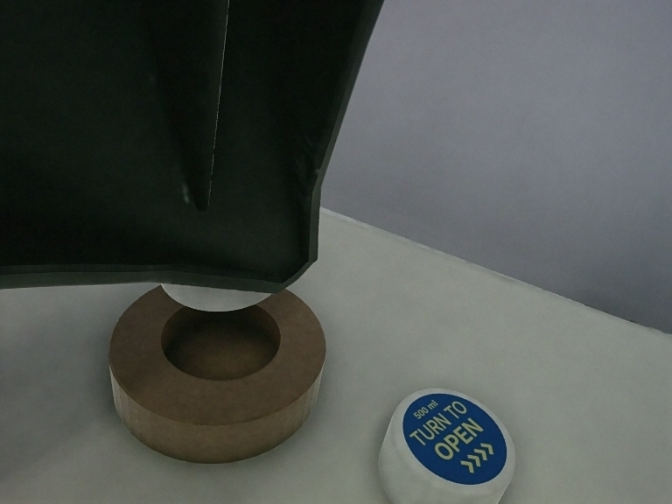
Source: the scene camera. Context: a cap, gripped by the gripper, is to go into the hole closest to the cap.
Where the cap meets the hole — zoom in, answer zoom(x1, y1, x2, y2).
zoom(50, 210, 310, 470)
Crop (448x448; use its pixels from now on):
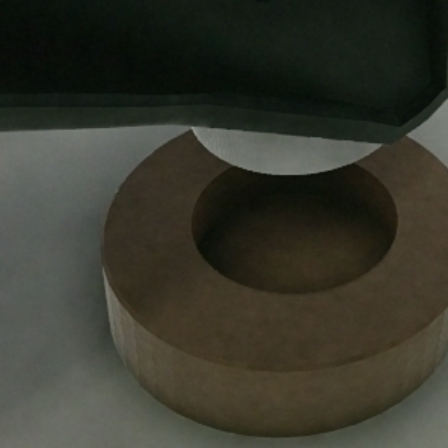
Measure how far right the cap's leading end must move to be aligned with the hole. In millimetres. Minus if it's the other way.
+0.2
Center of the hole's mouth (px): [297, 216]
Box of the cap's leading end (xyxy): [188, 32, 408, 176]
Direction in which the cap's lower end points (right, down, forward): [-0.07, 0.77, 0.63]
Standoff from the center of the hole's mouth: 22.8 mm
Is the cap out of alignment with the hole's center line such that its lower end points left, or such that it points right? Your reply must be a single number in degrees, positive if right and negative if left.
+5
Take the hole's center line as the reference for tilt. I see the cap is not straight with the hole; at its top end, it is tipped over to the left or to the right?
It is tipped to the left.
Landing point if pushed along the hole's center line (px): [295, 216]
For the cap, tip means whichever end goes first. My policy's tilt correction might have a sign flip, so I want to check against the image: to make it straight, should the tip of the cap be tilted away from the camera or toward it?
The tip should be tilted toward the camera.
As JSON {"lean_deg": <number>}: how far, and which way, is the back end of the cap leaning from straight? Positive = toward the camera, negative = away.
{"lean_deg": 4}
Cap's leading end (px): [300, 97]
